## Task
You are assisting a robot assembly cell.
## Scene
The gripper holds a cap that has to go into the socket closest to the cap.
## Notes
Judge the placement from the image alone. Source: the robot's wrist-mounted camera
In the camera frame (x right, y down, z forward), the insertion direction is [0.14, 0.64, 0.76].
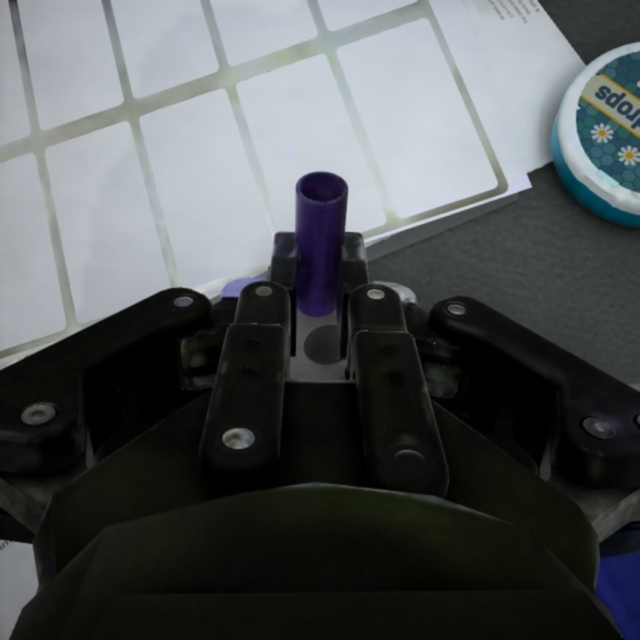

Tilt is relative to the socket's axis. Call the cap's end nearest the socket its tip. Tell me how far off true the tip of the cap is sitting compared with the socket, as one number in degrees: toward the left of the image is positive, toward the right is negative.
10°

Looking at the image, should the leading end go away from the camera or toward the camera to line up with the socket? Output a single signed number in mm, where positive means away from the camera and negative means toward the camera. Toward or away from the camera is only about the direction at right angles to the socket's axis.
-4

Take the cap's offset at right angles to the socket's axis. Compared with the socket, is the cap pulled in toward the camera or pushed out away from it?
Pushed out
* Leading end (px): x=316, y=300
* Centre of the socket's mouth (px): x=328, y=344
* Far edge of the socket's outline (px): x=324, y=325
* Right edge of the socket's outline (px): x=353, y=339
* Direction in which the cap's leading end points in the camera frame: [-0.03, 0.64, 0.76]
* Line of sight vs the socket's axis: 38°
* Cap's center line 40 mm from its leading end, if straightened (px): x=295, y=203
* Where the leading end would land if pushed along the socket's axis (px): x=324, y=335
